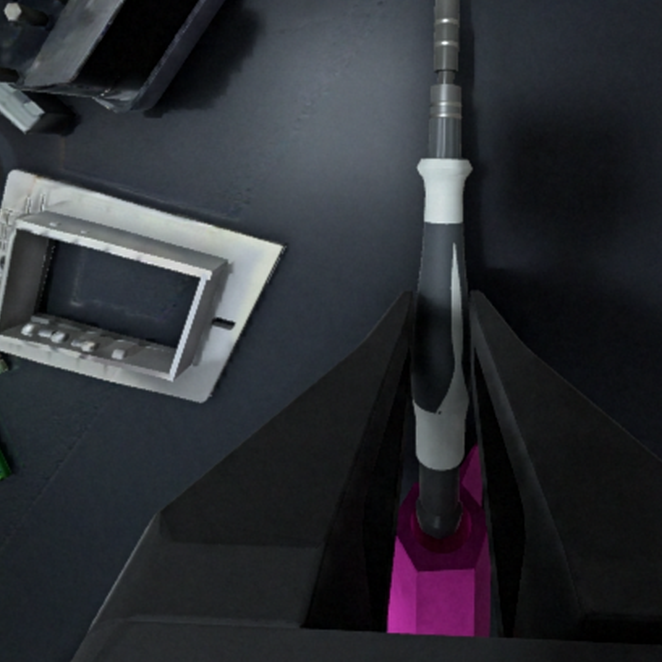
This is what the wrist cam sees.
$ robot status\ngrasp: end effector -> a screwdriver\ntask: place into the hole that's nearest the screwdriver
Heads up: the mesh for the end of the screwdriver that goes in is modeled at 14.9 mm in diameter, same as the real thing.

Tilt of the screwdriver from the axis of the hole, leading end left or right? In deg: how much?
0°
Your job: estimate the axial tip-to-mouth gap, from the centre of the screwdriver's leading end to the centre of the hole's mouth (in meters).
0.0006
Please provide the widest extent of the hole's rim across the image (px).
62
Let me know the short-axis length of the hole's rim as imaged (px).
59
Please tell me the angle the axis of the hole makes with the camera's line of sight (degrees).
44
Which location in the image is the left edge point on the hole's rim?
[410, 519]
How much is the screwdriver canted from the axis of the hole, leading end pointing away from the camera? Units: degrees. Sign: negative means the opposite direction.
-4
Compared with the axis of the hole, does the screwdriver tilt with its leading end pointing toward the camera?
Yes
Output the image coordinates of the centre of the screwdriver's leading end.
[438, 518]
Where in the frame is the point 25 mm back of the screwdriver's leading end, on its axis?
[440, 428]
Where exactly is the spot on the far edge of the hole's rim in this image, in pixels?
[441, 493]
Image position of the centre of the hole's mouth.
[440, 521]
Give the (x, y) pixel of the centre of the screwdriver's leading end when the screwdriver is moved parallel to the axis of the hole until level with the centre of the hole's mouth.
[438, 520]
